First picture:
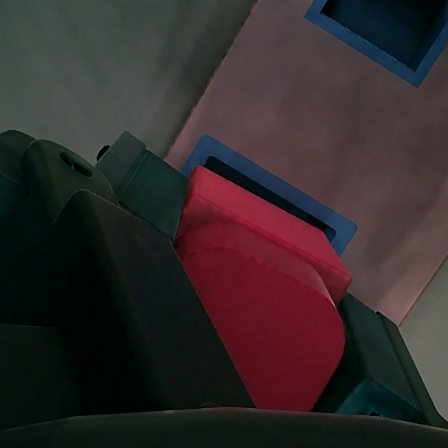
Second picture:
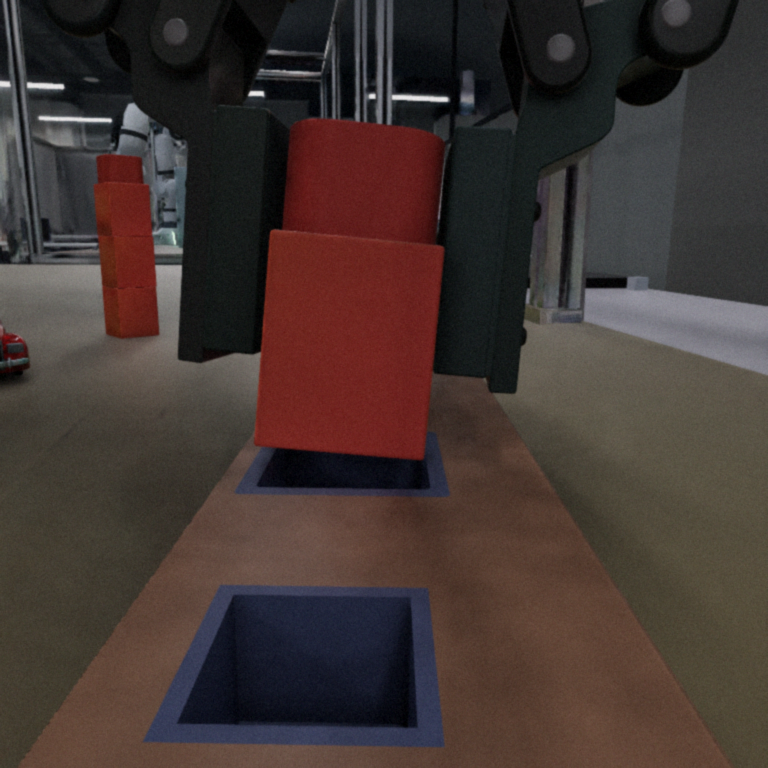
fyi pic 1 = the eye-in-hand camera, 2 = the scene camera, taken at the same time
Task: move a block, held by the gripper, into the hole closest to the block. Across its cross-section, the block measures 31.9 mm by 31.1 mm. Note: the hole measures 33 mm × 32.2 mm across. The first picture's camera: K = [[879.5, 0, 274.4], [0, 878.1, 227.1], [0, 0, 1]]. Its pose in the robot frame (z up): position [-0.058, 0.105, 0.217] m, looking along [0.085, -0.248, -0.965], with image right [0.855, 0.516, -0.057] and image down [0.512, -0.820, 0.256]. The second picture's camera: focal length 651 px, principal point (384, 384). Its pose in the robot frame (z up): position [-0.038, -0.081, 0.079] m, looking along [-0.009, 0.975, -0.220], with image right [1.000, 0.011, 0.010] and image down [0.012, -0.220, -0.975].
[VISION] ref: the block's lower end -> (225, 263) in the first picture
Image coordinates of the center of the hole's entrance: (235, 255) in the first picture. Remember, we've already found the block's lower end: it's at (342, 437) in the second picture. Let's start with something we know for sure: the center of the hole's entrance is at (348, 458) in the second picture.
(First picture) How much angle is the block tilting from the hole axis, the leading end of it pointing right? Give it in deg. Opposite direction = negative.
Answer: -6
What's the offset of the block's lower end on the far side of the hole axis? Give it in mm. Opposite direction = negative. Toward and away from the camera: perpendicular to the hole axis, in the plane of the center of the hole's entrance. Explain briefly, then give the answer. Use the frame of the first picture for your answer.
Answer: The first picture: leading end at (225, 263), hole at (235, 255)
The second picture: leading end at (342, 437), hole at (348, 458)
Let g be the gap along the axis, d the offset away from the first picture's camera, and s the offset to the right in the first picture
s ≈ -1.4 mm
In the first picture it looks 2.2 mm out along the axis: 0.3 g + 0.95 d + 0.01 s = 2.2
In the second picture it looks 4.4 mm out along the axis: 0.94 g - 0.33 d + 0.04 s = 4.4
Solving: g = 5.0 mm, d = 0.8 mm
Answer: 0.8
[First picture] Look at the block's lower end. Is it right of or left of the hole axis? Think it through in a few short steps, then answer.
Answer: Leading end at (225, 263), hole at (235, 255)
Gap along the axis ≈ 5.0 mm
Pushed straight in, it lands at (228, 256)
Its miss has a component of 6.3 px left
Scale that way ≈ 4.58 px/mm
Offset = 6.3 / 4.58 = 1.4 mm
Answer: left
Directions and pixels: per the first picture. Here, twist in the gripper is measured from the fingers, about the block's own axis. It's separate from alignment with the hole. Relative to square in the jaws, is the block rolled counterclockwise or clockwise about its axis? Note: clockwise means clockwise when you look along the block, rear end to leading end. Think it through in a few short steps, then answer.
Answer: Across its leading end, its midline runs from (160, 229) to (289, 296)
Square in the fingers, that would run from (165, 221) to (283, 304)
So it's rolled about 7° counterclockwise
Answer: counterclockwise
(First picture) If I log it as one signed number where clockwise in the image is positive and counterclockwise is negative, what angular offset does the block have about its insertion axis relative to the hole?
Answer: -2°
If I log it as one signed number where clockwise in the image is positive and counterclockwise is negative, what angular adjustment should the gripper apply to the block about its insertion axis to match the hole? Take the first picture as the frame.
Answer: 2°
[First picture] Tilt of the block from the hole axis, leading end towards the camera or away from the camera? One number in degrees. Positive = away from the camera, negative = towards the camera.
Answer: 6
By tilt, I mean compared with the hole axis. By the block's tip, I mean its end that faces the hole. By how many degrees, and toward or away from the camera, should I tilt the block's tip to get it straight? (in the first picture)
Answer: 6 degrees, toward the camera.
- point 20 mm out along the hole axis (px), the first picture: (224, 284)
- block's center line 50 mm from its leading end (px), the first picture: (231, 338)
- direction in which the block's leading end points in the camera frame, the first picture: [-0.07, -0.20, 0.98]
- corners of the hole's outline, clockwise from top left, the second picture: (284, 434), (422, 436), (430, 489), (255, 487)
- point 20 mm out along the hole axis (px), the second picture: (348, 364)
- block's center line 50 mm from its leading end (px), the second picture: (364, 188)
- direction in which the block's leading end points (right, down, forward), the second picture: [-0.09, 0.99, 0.10]
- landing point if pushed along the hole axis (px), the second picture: (342, 460)
